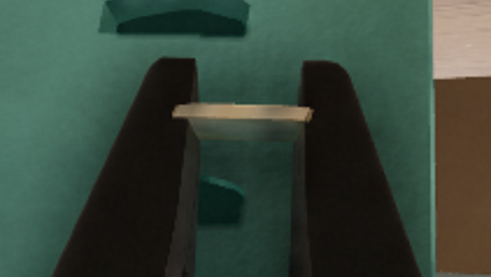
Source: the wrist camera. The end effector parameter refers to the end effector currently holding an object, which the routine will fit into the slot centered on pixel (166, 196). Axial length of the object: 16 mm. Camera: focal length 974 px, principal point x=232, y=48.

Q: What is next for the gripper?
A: Move the object 7 mm left and 5 mm down in the image. Then guide it straight in.
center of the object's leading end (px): x=243, y=134
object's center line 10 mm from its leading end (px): x=242, y=120
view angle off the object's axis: 6°
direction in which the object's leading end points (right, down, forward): [0.02, 0.19, 0.98]
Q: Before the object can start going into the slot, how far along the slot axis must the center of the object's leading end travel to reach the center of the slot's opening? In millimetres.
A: Can't tell exactly when looking along the axis: roughly 1 to 12 mm. A side view would settle it.
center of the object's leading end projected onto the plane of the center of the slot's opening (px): x=244, y=147
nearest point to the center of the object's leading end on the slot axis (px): x=155, y=189
